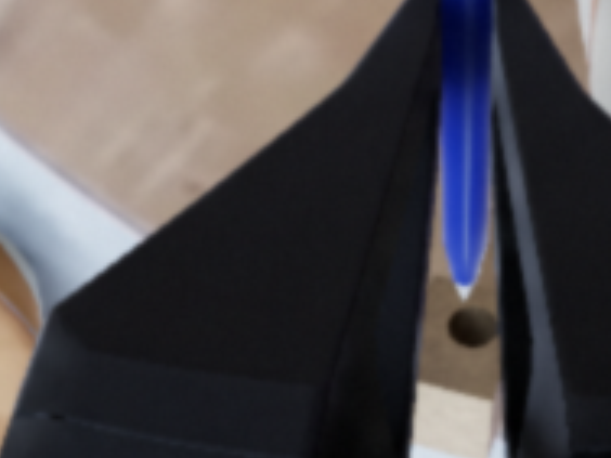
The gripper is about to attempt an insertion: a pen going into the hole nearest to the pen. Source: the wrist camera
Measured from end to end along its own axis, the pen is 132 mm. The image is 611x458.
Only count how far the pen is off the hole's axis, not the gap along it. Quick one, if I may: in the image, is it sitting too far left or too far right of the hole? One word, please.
left
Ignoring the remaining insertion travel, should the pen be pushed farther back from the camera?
No.
